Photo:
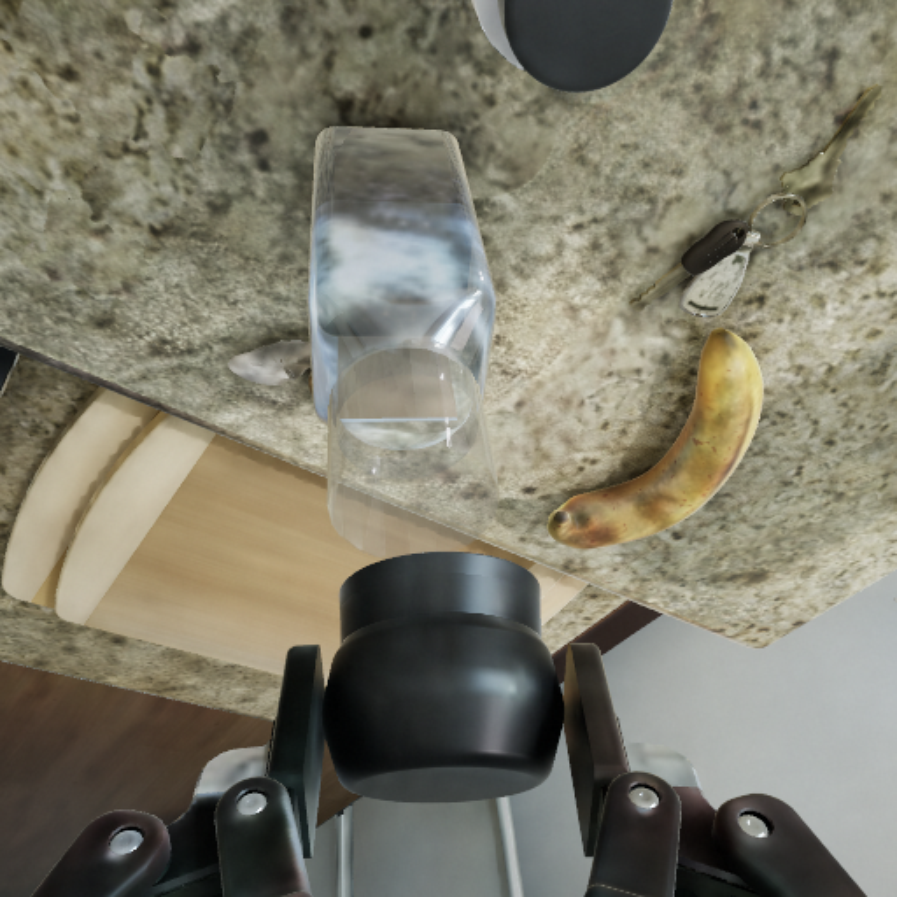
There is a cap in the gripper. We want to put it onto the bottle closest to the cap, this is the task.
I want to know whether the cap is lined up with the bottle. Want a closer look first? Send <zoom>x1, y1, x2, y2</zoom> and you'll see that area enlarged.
<zoom>200, 397, 700, 897</zoom>
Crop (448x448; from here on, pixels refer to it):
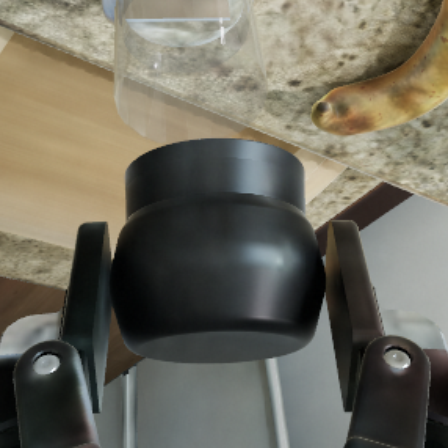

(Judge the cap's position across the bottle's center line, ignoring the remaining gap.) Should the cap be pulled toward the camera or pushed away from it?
pulled

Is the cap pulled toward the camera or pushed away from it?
pushed

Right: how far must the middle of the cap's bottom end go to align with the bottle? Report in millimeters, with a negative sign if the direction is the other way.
-4

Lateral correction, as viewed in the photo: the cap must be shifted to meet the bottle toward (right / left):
Left

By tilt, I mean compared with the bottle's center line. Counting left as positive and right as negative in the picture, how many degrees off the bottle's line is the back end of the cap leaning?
4°

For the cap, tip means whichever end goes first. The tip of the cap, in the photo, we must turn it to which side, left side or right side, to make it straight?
left

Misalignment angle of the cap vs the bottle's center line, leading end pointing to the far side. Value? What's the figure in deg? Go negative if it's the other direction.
-12

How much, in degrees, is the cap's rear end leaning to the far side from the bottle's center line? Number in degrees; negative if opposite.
12

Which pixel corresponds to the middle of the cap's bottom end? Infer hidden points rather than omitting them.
(214, 177)

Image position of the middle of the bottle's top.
(192, 100)

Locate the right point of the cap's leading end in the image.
(304, 173)

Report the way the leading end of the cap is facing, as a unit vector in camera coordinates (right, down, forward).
[-0.03, -0.83, 0.55]

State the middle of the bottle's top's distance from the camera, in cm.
20.1 cm

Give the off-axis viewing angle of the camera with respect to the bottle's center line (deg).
49°

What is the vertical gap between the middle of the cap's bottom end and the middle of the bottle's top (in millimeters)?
23 mm

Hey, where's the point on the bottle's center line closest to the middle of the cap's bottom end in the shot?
(198, 168)

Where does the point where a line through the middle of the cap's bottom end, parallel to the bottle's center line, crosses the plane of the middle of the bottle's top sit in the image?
(207, 109)
